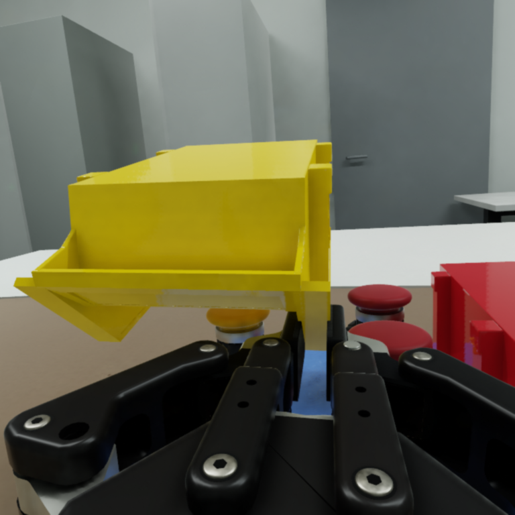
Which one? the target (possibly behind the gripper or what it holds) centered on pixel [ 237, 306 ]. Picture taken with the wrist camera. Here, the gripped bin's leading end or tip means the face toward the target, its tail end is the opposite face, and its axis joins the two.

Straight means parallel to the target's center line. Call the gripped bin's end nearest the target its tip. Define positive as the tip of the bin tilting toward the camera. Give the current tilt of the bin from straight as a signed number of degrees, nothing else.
-10
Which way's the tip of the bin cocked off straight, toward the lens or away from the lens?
Away
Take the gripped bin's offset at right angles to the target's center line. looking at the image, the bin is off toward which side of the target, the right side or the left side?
the right side
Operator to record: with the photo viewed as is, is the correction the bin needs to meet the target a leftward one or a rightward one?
Leftward
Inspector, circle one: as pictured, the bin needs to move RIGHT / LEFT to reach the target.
Left
